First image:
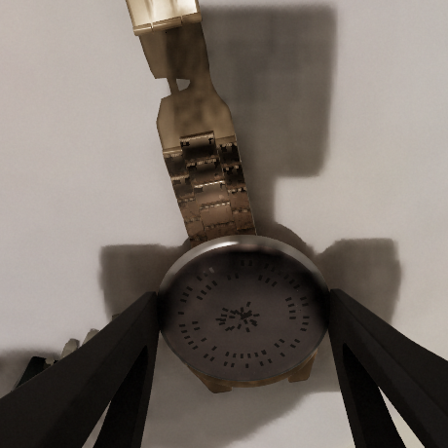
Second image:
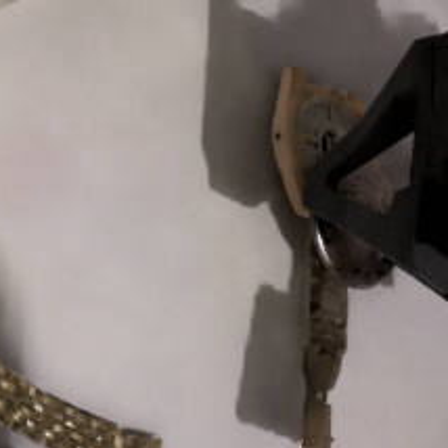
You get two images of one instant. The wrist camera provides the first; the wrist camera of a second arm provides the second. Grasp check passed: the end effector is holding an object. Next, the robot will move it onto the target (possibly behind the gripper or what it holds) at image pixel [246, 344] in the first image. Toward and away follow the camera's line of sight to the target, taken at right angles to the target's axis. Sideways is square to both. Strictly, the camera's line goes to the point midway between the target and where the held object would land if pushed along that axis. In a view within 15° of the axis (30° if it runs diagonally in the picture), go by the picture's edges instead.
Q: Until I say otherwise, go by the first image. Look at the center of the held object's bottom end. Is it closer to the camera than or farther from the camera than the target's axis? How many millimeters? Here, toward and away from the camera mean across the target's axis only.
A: 28.0 mm closer
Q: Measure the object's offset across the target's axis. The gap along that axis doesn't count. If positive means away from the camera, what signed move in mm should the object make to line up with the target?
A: +28.0 mm
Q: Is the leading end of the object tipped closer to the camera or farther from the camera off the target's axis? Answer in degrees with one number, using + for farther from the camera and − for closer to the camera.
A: 8
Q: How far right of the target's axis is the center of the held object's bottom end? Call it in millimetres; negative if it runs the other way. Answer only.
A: -0.5
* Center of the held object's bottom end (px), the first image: (243, 311)
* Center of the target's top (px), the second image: (341, 151)
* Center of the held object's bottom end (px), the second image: (357, 217)
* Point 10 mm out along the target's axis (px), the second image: (358, 146)
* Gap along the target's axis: 9.9 mm
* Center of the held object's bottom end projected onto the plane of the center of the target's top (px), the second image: (339, 220)
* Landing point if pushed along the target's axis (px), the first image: (241, 286)
